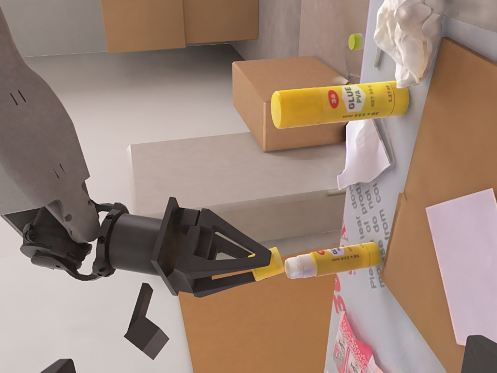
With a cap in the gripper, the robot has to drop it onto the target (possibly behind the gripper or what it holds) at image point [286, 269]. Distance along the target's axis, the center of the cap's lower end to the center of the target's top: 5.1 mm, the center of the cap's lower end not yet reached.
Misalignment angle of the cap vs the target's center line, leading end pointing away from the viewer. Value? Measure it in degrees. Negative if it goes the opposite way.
-8
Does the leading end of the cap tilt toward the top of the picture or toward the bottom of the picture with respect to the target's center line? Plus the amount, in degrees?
up, 9 degrees
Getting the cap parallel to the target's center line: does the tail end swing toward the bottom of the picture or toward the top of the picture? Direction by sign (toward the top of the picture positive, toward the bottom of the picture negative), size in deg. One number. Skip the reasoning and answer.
+9
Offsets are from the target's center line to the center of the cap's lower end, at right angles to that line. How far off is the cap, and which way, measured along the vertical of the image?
10.6 mm toward the top
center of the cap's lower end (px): (279,259)
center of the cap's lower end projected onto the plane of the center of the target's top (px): (284,258)
